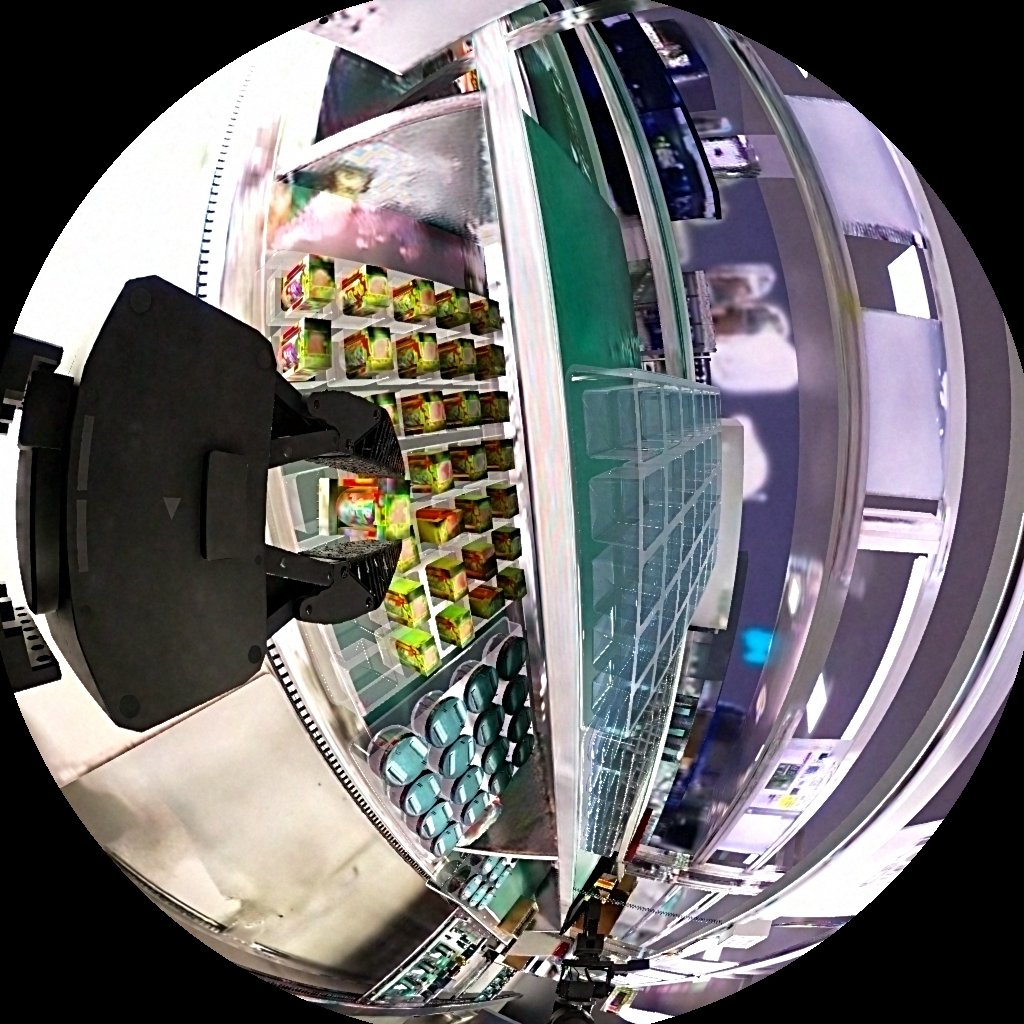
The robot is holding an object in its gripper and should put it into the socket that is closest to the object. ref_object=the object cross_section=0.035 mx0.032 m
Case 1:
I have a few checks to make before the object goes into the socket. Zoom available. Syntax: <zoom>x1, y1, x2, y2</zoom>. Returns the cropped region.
<zoom>280, 400, 450, 570</zoom>
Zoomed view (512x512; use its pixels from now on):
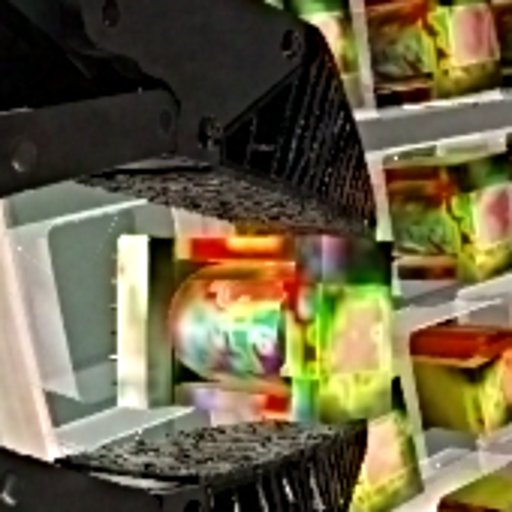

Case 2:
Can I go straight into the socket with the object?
Not yet. Tilt the object's rear end 10° toward the viewer, pivoting on its leading end. Twist it 14° anticlockwise, as seen from its rear end. Move the object 4.4 mm toward the top of the picture and 2.7 mm away from the viewer. Then slide it straight in.

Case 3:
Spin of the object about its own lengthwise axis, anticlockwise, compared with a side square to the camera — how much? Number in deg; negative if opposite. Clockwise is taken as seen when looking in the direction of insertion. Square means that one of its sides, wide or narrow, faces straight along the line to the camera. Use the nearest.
3

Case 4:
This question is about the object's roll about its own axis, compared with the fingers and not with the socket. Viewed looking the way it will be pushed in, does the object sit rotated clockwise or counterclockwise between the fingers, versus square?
counterclockwise

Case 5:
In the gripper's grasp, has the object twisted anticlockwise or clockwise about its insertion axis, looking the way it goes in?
Anticlockwise
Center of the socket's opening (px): [140, 295]
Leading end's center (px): [168, 318]
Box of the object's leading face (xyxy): [110, 253, 223, 386]
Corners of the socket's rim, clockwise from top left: [44, 222], [200, 188], [229, 359], [81, 410]
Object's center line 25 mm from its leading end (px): [251, 323]
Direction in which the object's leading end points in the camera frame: [-0.93, -0.04, 0.38]
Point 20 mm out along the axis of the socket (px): [185, 298]
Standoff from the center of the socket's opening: 18.3 mm
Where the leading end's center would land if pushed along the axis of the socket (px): [128, 314]
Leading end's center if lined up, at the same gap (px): [181, 297]
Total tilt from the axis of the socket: 10°
